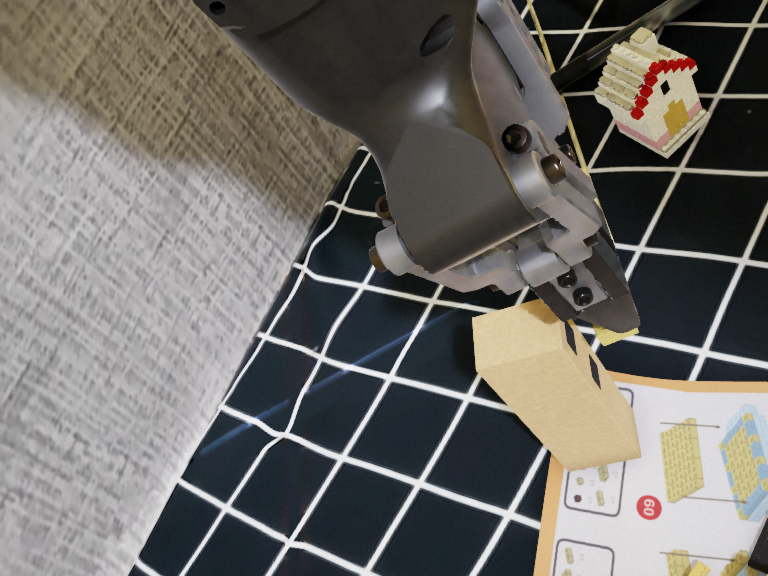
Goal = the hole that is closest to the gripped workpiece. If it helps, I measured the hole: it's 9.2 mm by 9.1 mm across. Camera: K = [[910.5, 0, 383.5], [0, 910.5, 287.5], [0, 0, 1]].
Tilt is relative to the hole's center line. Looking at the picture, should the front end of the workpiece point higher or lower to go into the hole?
higher

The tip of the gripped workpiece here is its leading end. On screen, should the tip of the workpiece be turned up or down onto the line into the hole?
up
